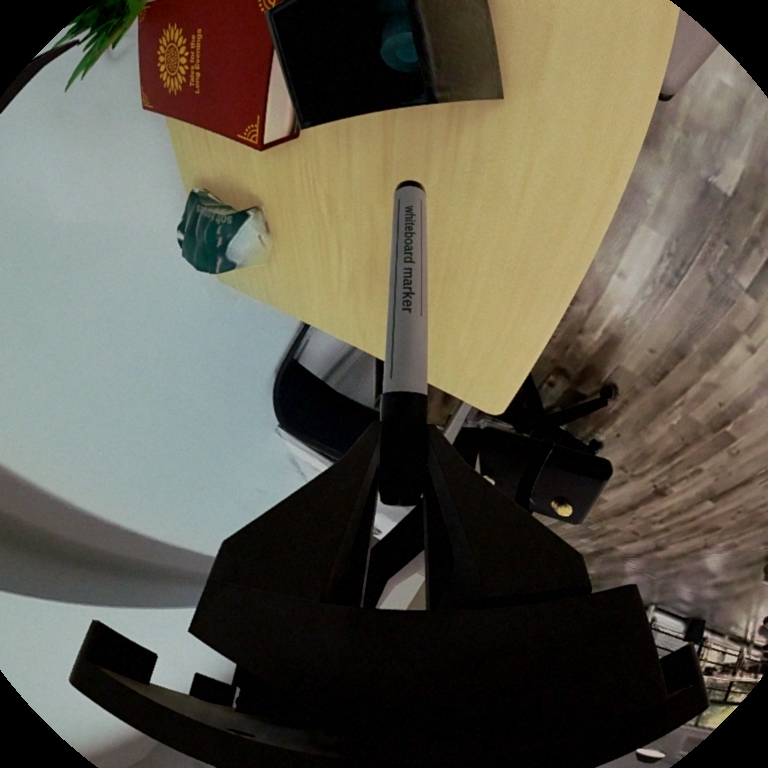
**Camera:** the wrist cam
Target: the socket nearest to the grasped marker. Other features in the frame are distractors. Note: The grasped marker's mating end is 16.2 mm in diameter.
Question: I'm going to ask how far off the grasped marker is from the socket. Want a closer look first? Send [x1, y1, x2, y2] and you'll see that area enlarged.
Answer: [240, 0, 560, 320]
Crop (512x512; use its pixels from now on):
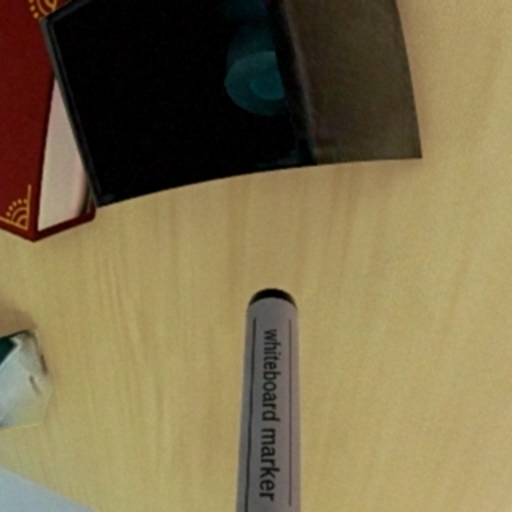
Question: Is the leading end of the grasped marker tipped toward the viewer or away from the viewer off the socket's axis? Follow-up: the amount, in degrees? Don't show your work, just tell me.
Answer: 14° away
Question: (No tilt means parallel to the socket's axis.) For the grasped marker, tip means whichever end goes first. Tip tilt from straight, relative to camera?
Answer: 14° away from the camera.
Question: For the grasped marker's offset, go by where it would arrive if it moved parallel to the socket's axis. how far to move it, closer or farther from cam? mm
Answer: closer, 3.7 mm
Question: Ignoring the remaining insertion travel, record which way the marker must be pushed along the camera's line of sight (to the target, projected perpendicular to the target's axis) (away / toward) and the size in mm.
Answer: Toward, 3.7 mm
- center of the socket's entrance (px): [271, 85]
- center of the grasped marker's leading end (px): [272, 302]
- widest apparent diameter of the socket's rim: 42 px
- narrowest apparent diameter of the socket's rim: 30 px
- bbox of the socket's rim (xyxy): [250, 70, 292, 99]
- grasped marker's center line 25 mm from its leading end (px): [271, 360]
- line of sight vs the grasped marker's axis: 43°
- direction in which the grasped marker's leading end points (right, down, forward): [0.05, -0.97, 0.23]
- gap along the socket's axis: 121.7 mm
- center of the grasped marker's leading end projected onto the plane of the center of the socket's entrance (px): [271, 91]
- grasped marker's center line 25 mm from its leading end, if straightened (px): [271, 371]
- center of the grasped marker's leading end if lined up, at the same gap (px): [272, 296]
